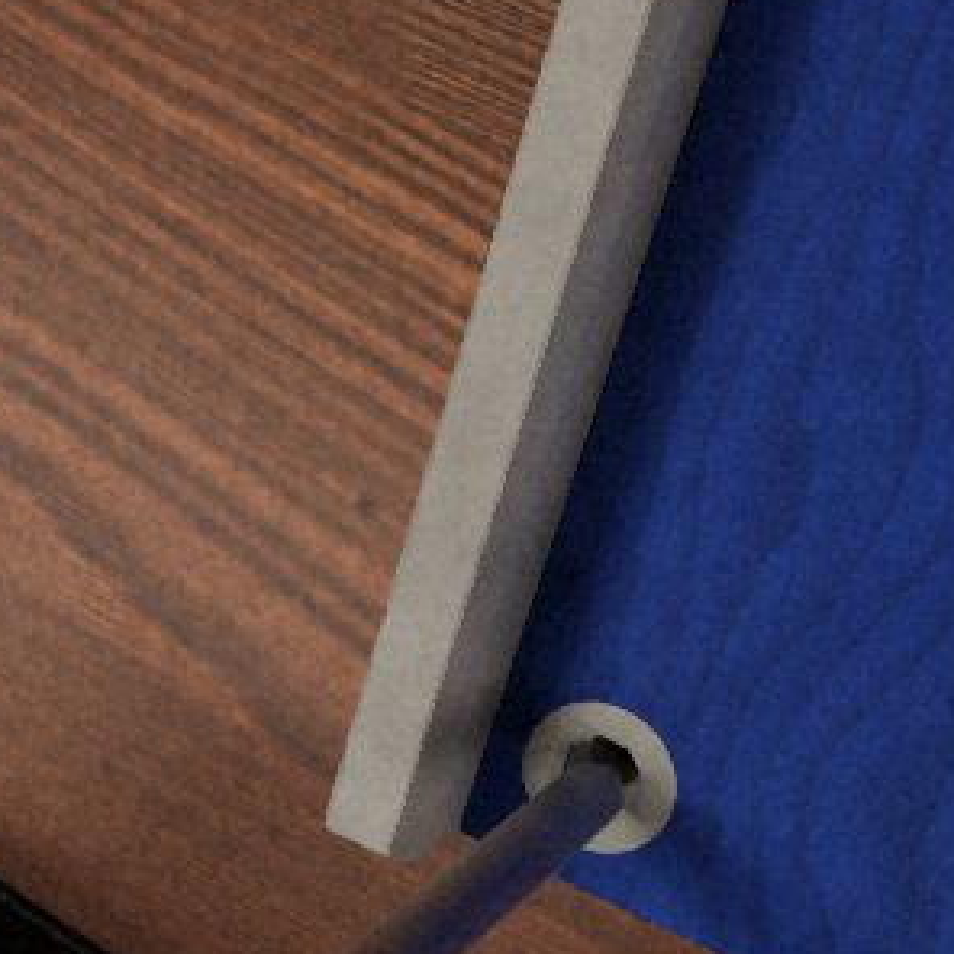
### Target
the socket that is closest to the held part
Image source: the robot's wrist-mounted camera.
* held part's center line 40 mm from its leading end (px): [453, 912]
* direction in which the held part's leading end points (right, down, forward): [0.50, -0.34, 0.80]
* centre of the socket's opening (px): [598, 778]
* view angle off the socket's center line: 29 degrees
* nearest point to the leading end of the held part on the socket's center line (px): [589, 786]
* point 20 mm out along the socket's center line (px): [531, 843]
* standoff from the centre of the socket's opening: 2.8 mm
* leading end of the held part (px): [608, 779]
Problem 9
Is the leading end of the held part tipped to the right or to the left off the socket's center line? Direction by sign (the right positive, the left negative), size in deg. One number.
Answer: 2
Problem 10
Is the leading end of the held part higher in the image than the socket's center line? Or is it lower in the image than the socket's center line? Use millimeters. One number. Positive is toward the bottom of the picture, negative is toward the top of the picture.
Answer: -1.3
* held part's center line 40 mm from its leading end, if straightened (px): [463, 921]
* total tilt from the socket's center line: 2 degrees
